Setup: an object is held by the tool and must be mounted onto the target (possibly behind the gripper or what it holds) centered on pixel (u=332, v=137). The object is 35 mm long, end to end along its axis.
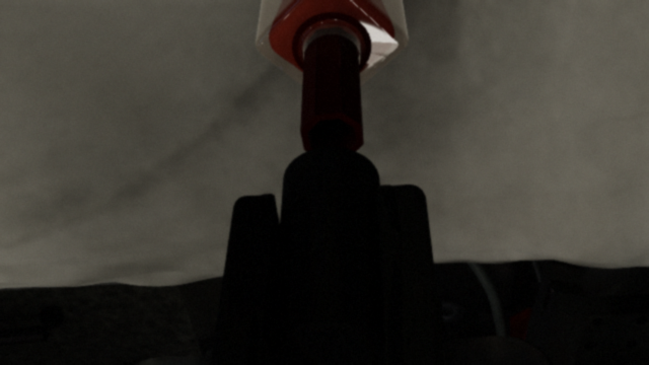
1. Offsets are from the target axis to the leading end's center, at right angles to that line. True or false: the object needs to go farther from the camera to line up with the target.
True
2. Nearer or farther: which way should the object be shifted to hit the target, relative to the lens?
Farther
